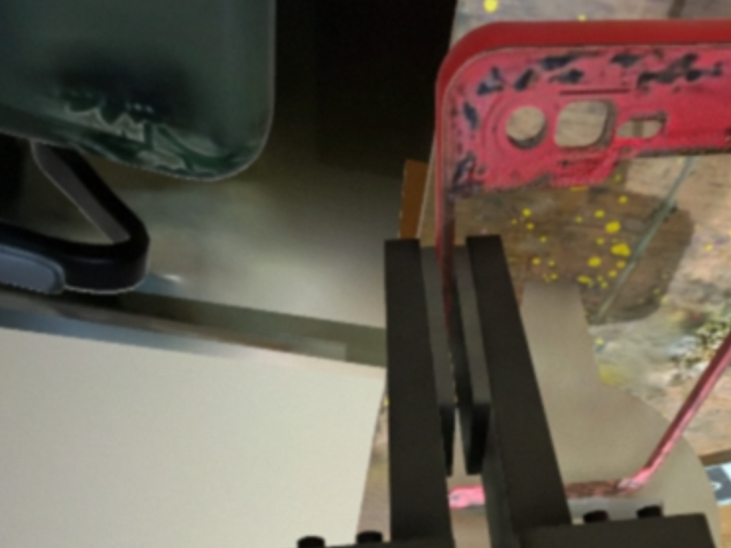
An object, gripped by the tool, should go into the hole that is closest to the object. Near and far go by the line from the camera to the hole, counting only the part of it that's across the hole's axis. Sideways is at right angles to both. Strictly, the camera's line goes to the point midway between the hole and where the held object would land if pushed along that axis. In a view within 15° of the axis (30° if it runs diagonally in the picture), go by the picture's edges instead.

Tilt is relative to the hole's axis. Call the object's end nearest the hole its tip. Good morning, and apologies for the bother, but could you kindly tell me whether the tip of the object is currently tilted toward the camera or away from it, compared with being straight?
Toward

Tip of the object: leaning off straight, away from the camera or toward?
Toward

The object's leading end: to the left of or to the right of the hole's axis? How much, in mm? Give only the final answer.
Left, 8.8 mm

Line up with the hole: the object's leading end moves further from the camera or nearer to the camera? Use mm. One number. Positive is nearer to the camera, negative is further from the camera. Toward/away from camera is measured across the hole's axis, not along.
-4.0

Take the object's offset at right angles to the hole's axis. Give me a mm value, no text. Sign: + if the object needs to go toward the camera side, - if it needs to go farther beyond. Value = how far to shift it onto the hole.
-4.0

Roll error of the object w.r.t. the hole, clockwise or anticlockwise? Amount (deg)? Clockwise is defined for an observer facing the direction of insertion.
Anticlockwise, 8°

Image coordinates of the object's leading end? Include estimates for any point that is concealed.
(539, 495)

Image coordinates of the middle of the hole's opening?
(561, 507)

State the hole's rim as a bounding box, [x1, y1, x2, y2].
[455, 492, 666, 522]

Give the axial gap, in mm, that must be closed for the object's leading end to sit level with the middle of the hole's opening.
11.6 mm

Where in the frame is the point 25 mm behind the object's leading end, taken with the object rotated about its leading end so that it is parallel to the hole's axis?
(550, 465)

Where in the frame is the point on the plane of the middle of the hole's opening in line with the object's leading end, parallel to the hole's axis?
(535, 507)

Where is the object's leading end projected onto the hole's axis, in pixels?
(566, 495)
